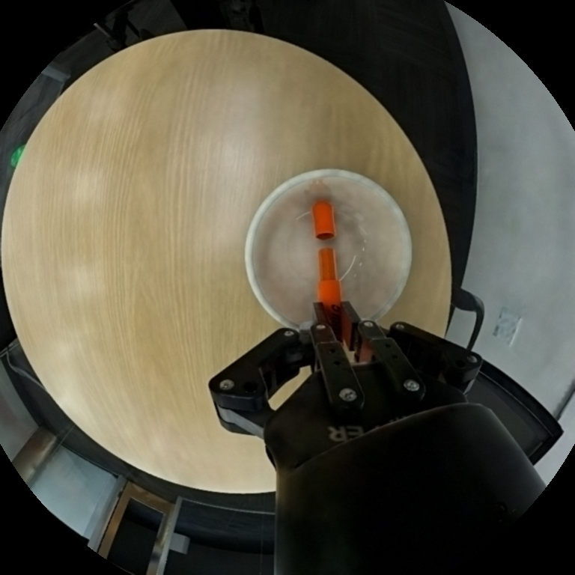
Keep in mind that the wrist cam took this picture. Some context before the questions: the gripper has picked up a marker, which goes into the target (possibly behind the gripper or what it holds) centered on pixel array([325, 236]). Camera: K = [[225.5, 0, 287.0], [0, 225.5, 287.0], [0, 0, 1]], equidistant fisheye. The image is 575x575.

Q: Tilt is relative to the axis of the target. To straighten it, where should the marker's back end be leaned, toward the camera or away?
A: It should be leaned away from the camera.
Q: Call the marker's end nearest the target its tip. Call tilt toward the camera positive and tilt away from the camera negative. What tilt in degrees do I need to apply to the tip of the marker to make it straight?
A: +5°
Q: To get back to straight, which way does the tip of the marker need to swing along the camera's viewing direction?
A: Toward the camera
